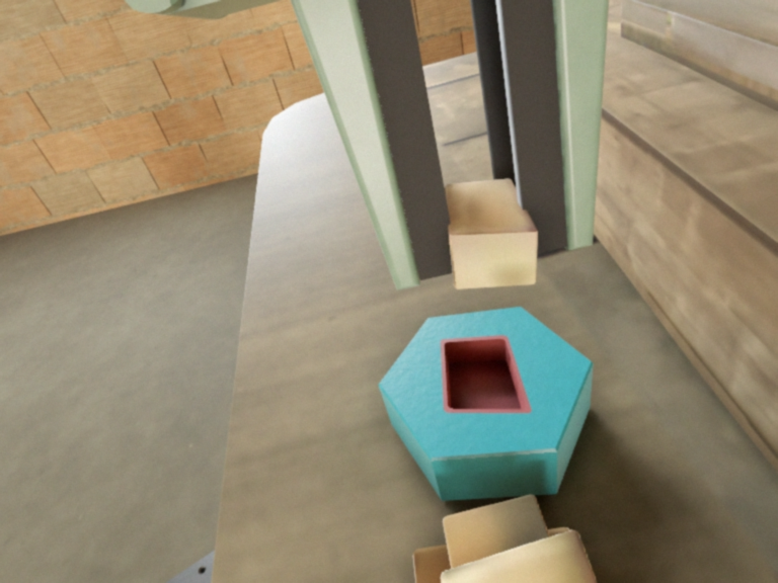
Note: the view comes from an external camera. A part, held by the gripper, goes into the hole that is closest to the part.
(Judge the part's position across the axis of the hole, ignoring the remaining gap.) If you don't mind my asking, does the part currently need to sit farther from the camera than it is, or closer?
closer

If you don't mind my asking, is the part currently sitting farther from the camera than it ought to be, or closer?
farther

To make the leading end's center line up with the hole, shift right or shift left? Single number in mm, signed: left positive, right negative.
4

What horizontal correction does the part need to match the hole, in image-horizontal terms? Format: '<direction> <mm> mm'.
left 4 mm

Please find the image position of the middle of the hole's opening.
(481, 372)

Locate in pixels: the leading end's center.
(489, 258)

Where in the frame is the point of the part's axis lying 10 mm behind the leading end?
(484, 215)

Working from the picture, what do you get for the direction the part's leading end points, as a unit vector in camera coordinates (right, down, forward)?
[0.21, 0.77, 0.61]

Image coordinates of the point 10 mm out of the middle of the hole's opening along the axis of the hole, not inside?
(477, 342)

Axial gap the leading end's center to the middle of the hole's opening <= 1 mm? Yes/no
no

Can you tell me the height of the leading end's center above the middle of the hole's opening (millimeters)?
29 mm

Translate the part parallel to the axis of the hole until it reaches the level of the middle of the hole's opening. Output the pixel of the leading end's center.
(499, 358)

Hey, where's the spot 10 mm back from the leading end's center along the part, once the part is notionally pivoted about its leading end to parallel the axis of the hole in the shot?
(484, 215)
